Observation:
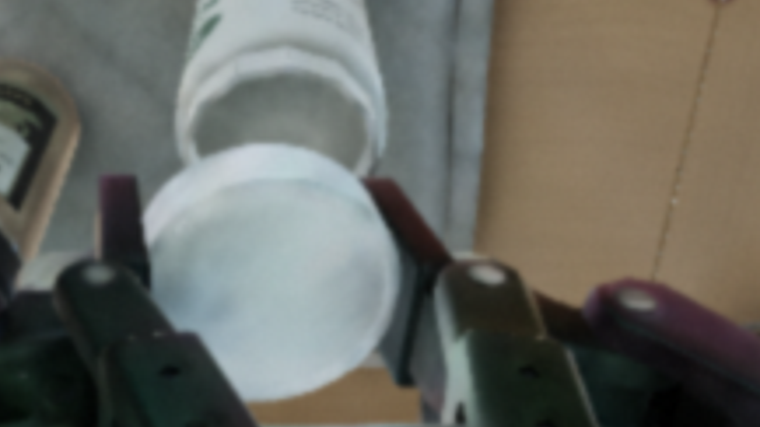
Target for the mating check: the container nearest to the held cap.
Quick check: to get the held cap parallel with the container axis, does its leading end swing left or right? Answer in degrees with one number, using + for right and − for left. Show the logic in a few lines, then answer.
Leading end at [257, 257]
10 mm back along its center line: [267, 290]
If it were straight, that would be at [257, 293]
The difference has a component of 10.2 px right
At about 6.43 px/mm, that's 10.2 / 6.43 = 1.6 mm
Its rear end leans asin(1.6 / 10) = 9° that way, so its leading end points left
Answer: 9
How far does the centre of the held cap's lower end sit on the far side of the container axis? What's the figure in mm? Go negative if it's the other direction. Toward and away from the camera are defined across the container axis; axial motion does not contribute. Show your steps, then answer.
Leading end at [257, 257], container at [279, 156]
Gap along the axis ≈ 22.7 mm
Pushed straight on, it lands at [258, 187]
Its miss has a component of 30.5 px away from the camera
Scale that way ≈ 4.71 px/mm
Offset = 30.5 / 4.71 = 6.5 mm
Answer: 6.5
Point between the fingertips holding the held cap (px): [239, 219]
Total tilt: 10°
